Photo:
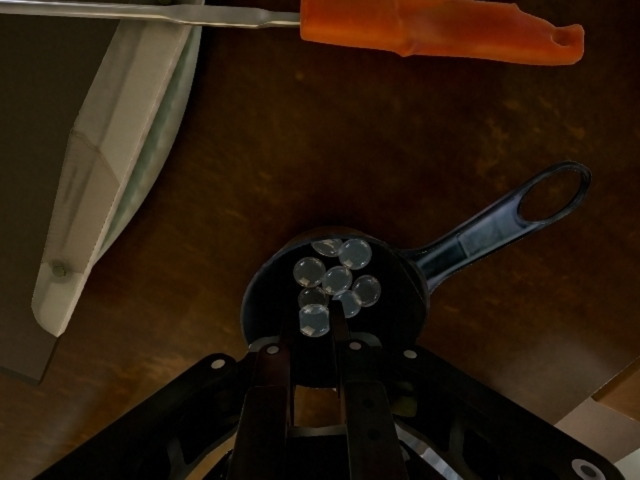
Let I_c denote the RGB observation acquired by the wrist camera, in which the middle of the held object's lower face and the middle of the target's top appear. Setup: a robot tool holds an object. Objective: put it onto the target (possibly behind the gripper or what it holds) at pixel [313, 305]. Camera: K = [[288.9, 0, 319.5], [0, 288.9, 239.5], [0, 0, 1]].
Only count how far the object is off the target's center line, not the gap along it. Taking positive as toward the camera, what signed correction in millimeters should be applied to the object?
-4.8 mm

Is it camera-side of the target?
Yes.
